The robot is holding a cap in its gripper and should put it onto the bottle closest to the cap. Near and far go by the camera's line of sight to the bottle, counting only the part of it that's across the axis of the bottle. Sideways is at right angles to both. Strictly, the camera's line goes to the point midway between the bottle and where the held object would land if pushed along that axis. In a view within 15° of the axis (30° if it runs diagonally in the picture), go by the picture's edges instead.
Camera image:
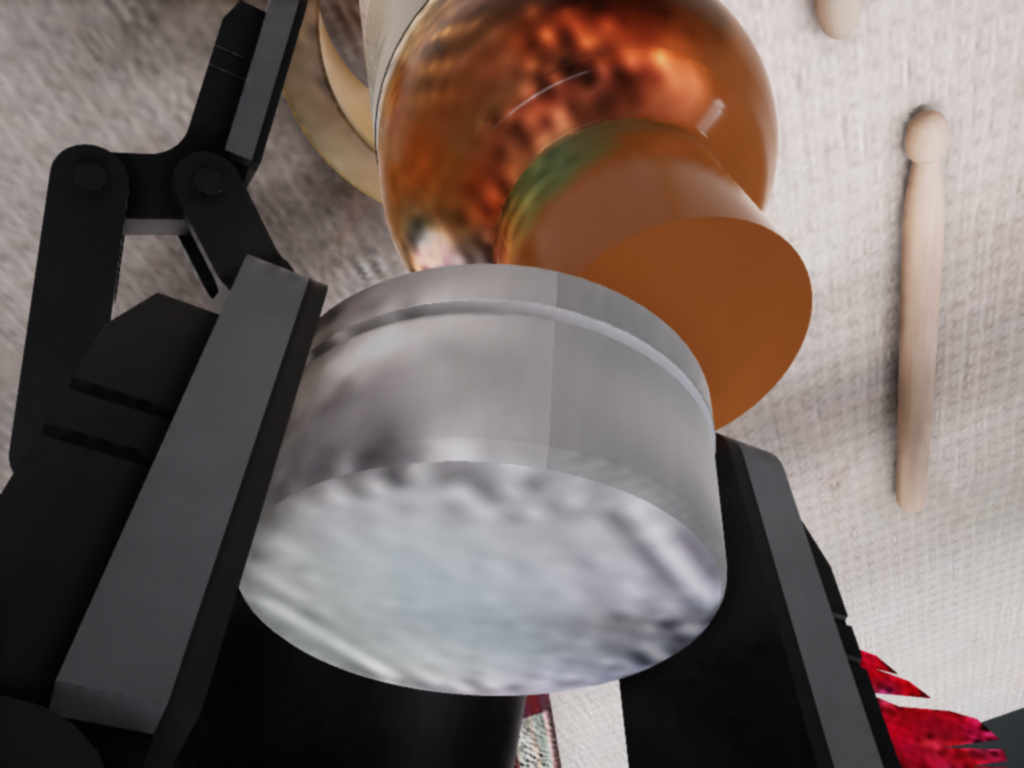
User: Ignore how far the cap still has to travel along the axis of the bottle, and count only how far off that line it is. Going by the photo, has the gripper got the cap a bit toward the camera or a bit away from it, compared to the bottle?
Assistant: A bit toward the camera, 12 mm.

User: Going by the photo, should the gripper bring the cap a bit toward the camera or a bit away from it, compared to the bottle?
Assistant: A bit away from the camera, 12 mm.

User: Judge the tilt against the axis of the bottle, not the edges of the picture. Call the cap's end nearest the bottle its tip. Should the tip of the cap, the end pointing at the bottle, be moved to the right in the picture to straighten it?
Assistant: No

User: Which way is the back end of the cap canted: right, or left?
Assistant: It's canted left.

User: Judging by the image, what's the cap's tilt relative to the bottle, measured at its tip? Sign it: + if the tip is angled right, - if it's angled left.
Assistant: 15.4°

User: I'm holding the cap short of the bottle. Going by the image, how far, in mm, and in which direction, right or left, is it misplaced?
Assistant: 21 mm, left

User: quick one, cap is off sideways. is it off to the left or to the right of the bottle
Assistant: to the left
